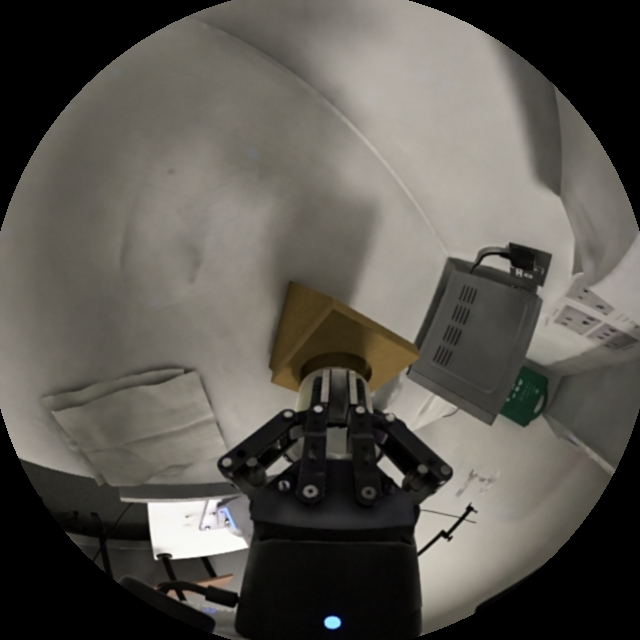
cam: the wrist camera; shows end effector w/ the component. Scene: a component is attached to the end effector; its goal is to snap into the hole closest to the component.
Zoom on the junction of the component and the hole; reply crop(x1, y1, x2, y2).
crop(240, 360, 400, 520)
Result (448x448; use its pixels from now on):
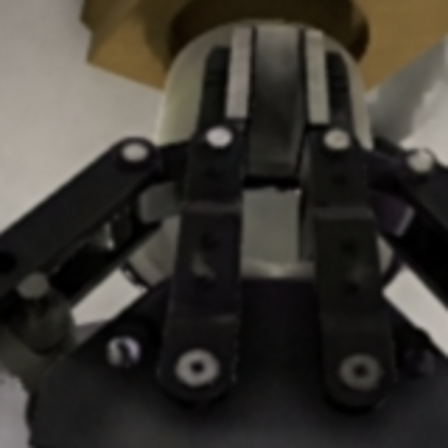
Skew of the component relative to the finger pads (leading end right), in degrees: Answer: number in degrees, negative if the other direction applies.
0
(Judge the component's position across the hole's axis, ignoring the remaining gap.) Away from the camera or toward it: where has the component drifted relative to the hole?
Away from it
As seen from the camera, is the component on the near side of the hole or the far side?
far
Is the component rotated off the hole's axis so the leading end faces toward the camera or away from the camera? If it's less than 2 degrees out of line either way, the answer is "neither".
Away
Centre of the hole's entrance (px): [268, 45]
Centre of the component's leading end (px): [264, 90]
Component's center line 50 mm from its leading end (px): [261, 188]
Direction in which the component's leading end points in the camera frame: [0.07, -0.44, 0.89]
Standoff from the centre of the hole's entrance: 9.8 mm
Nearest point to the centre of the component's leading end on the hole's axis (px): [269, 65]
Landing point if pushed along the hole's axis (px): [264, 71]
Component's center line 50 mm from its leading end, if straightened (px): [267, 204]
